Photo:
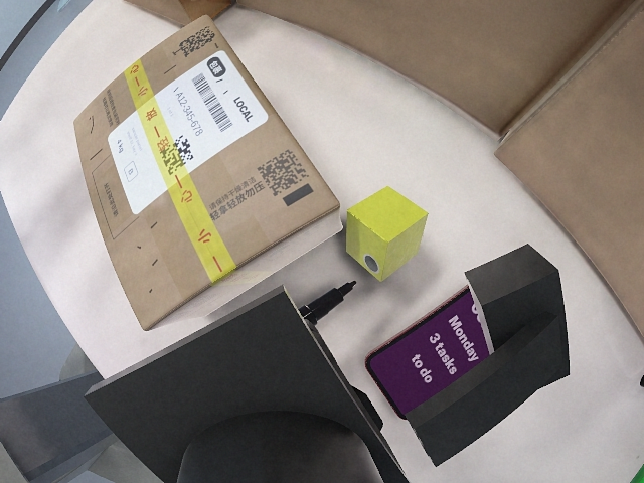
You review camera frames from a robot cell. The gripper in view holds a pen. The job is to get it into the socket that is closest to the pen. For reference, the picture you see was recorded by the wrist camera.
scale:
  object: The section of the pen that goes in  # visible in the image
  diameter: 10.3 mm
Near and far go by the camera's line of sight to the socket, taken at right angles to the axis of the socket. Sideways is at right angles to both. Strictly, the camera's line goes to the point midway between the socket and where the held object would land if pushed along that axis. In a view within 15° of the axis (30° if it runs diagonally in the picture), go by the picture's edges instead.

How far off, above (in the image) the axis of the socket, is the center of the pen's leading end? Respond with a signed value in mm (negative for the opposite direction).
-3.5
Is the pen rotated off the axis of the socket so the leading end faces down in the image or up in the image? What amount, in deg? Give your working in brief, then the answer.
Leading end at [356, 280]
30 mm back along its center line: [319, 308]
If it were straight, that would be at [319, 307]
The difference has a component of 0.5 px down in the image
At about 1.67 px/mm, that's 0.5 / 1.67 = 0.3 mm
Its rear end leans asin(0.3 / 30) = 1° that way, so its leading end points up in the image
Final answer: up, 1 degree
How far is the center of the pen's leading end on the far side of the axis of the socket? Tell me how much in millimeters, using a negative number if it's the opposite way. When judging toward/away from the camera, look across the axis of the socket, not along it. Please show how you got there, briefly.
Leading end at [356, 280], socket at [371, 263]
Gap along the axis ≈ 17.0 mm
Pushed straight in, it lands at [375, 266]
Its miss has a component of 1.6 px closer to the camera
Scale that way ≈ 0.72 px/mm
Offset = 1.6 / 0.72 = 2.2 mm
Final answer: -2.2
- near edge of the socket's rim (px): [375, 260]
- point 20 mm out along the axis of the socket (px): [348, 279]
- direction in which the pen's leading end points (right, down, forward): [0.78, -0.50, 0.38]
